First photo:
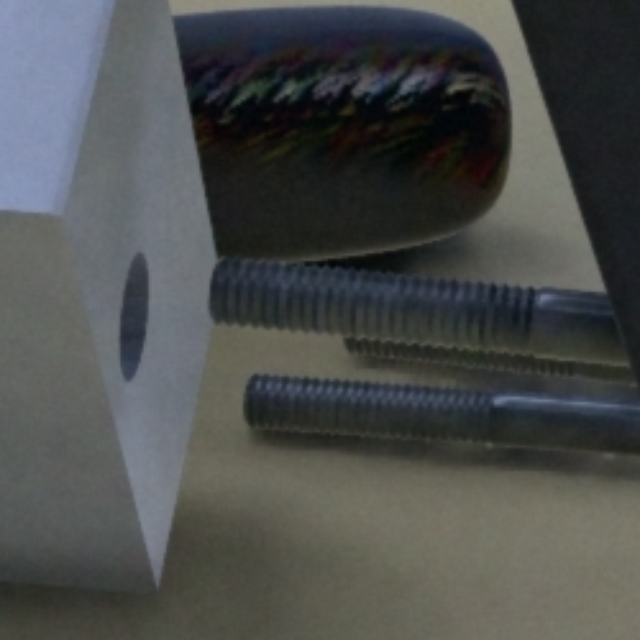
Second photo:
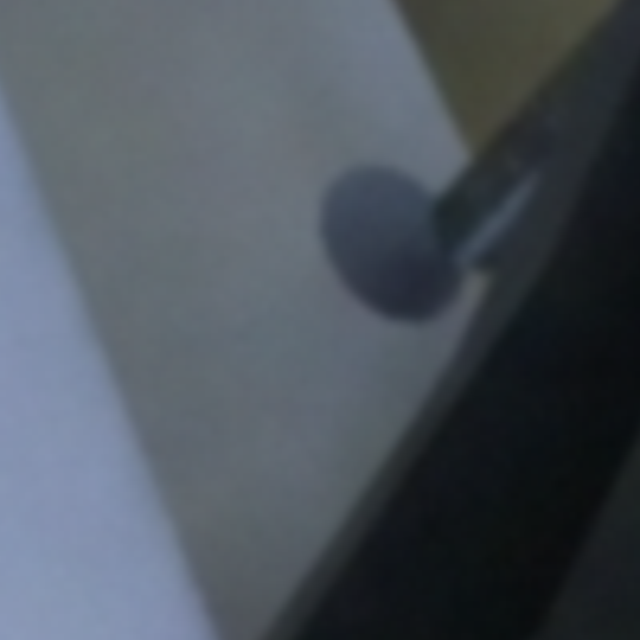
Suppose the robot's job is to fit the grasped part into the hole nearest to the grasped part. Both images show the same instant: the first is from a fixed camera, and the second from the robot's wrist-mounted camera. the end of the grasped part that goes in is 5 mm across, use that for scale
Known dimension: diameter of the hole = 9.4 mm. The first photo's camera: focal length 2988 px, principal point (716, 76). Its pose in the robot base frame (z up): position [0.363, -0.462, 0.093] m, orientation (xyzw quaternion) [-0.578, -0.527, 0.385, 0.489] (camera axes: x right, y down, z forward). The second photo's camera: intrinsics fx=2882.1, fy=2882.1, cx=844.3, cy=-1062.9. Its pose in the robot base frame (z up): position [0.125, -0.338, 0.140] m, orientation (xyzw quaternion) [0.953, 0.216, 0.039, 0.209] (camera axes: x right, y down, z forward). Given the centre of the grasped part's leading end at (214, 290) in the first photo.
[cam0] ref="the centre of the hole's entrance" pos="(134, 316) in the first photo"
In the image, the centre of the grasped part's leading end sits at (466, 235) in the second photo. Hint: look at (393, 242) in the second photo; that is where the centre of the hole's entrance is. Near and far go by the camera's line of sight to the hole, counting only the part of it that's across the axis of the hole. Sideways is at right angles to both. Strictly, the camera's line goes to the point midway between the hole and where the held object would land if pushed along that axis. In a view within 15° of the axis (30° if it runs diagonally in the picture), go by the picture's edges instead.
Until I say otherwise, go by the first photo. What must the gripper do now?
Shift the grasped part 2 mm down in the image and 2 mm farther from the camera. Then push it straight in.
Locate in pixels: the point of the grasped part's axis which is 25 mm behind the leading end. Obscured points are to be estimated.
(568, 324)
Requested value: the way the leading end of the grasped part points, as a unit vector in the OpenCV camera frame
[-1.00, -0.10, 0.01]
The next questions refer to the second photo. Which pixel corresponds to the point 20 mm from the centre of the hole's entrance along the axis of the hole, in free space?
(594, 24)
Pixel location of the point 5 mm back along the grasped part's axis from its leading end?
(517, 179)
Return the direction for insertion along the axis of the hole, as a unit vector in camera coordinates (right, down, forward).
[-0.59, 0.73, 0.34]
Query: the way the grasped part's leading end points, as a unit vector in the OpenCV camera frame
[-0.59, 0.74, 0.33]
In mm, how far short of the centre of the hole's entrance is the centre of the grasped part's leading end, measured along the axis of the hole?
6 mm
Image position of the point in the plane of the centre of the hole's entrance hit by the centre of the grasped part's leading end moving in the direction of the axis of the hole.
(407, 298)
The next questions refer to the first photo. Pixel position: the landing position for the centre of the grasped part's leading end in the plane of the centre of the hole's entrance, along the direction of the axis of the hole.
(130, 283)
